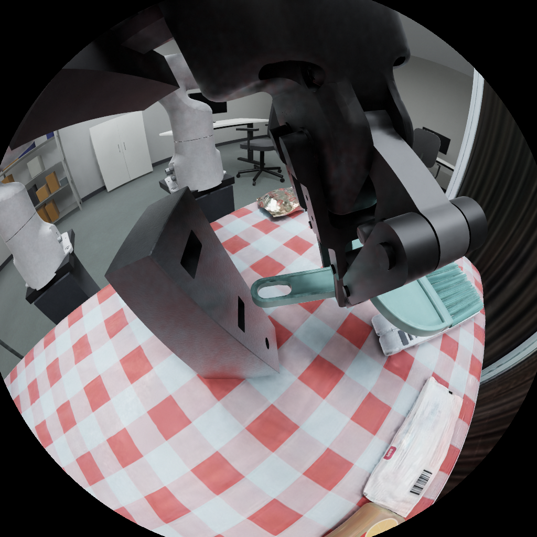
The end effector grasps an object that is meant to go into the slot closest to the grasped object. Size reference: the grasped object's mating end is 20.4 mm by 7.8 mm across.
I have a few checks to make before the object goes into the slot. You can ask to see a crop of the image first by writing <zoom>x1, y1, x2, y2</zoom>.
<zoom>210, 230, 370, 390</zoom>
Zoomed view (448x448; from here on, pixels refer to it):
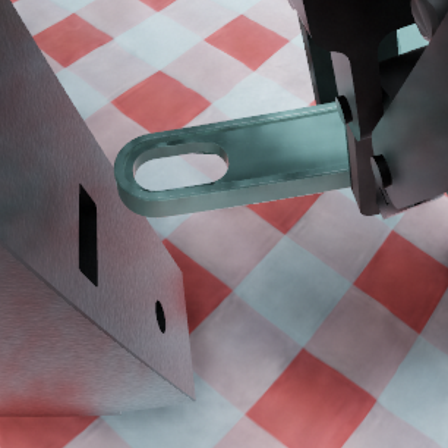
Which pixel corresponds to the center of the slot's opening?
[88, 234]
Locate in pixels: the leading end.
[115, 180]
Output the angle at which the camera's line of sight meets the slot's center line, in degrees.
70
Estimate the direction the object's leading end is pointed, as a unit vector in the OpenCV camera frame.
[-0.99, 0.14, -0.05]
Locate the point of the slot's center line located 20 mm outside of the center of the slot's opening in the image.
[167, 217]
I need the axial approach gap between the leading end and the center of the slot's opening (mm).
10.3
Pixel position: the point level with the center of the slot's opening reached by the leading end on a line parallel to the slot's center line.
[75, 189]
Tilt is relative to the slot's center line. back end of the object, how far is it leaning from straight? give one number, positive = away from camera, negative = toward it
+13°
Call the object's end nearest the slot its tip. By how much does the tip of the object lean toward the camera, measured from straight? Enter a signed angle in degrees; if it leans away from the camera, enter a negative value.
13°
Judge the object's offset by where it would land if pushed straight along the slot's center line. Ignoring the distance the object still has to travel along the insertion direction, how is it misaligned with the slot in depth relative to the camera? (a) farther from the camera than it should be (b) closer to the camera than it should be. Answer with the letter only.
b
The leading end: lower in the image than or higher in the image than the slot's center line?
higher
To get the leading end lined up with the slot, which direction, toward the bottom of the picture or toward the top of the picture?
down
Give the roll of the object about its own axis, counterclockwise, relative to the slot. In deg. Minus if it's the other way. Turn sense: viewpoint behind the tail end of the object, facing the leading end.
-1
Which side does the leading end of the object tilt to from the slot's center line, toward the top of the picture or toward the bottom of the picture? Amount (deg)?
5° up
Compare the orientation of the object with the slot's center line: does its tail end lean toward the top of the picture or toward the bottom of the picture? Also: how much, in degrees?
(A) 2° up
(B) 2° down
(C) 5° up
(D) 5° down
D
